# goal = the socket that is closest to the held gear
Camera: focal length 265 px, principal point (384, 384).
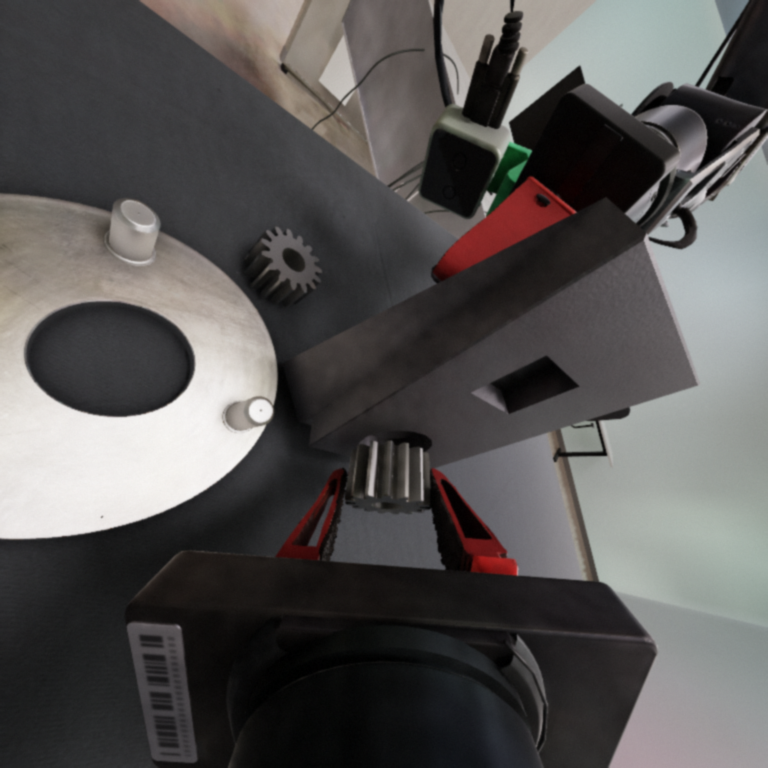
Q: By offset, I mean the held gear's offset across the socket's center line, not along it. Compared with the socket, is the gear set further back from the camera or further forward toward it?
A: Further forward
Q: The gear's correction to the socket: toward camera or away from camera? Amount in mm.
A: Away from camera, 9 mm.
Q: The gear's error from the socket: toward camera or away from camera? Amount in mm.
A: Toward camera, 9 mm.
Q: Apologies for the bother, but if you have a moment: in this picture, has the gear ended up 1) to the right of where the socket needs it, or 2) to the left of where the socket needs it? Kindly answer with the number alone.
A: 2
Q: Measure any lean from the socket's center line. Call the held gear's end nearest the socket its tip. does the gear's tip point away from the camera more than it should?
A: yes
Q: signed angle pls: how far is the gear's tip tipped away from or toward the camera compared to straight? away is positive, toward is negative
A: +2°
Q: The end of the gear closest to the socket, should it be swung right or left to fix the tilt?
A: It should be swung left.
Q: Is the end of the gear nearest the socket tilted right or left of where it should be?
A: right
